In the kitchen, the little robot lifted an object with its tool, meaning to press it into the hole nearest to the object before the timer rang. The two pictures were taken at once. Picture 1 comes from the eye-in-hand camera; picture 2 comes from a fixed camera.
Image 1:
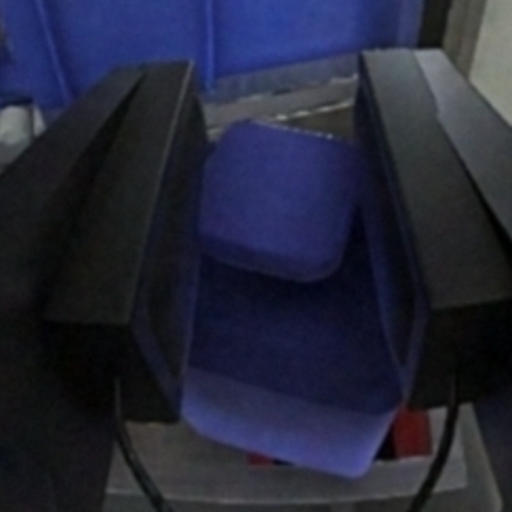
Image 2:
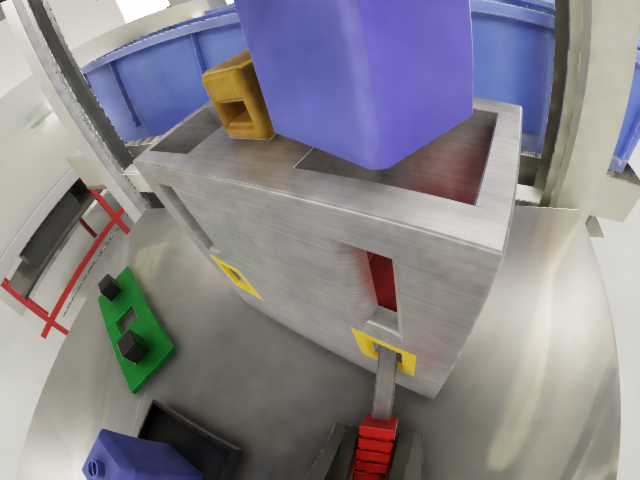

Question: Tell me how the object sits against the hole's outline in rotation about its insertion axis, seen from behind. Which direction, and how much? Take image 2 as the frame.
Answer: Clockwise, 17 degrees

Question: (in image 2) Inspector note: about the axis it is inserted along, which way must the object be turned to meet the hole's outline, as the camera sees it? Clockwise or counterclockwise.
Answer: counterclockwise

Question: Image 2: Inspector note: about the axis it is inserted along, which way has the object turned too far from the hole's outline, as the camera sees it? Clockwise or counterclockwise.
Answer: clockwise

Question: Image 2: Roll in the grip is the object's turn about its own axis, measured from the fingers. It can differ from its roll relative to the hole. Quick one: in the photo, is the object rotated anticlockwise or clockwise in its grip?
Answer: It's rotated clockwise in its grip.

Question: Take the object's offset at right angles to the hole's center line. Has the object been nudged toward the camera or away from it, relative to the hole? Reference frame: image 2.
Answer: Away from it

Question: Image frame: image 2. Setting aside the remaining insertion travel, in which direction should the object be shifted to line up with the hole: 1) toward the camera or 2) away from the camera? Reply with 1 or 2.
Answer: 1

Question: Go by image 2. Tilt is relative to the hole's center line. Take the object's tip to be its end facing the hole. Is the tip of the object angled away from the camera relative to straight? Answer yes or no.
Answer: no

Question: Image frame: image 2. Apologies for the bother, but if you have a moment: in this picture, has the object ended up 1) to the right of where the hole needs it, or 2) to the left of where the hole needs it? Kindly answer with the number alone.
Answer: 2

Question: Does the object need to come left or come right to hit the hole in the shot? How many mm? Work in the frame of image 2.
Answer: Right, 9.0 mm

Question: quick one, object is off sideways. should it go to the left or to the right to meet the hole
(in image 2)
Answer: to the right

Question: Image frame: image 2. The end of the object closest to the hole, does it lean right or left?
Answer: It leans left.
